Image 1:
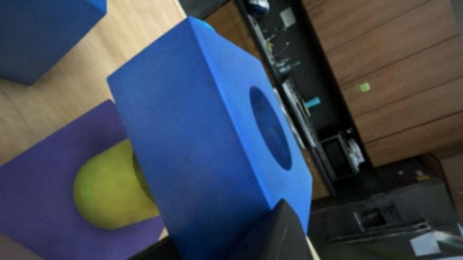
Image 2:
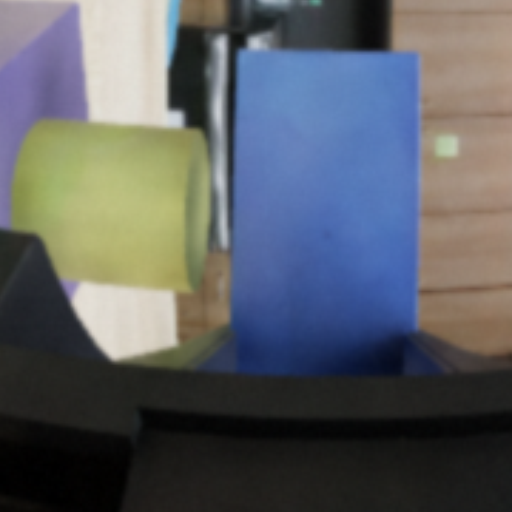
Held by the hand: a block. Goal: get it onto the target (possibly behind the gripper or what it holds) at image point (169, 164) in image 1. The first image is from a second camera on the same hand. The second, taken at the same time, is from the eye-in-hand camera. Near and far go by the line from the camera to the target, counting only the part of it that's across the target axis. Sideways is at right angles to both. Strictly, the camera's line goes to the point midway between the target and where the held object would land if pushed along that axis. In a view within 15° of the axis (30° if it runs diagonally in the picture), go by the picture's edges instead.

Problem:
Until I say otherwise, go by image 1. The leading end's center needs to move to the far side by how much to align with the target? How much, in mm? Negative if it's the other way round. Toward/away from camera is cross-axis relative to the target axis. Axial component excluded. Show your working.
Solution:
Image 1: leading end at [204, 155], target at [169, 164]
Image 2: leading end at [248, 215], target at [199, 210]
Let g be the gap along the axis, d the offset away from image 1's camera, and s the offset downward in image 1
s ≈ 2.2 mm
In image 1 it looks 16.5 mm out along the axis: 0.75 g + 0.66 d - 0.01 s = 16.5
In image 2 it looks 12.1 mm out along the axis: 0.99 g + 0.15 d + 0.02 s = 12.1
Solving: g = 10.1 mm, d = 13.5 mm
So: -13.5
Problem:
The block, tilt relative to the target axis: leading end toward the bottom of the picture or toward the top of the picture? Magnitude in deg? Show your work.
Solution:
Leading end at [204, 155]
30 mm back along its center line: [259, 132]
If it were straight, that would be at [259, 131]
The difference has a component of 0.6 px toward the bottom of the picture
At about 2.32 px/mm, that's 0.6 / 2.32 = 0.3 mm
Its tail end leans asin(0.3 / 30) = 1° that way, so its leading end points toward the top of the picture
So: up, 1°
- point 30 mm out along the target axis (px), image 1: [225, 140]
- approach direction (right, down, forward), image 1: [-0.84, 0.38, 0.39]
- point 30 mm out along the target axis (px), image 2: [332, 214]
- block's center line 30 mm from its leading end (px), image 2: [372, 217]
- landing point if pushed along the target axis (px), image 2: [207, 213]
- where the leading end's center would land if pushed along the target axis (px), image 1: [188, 161]
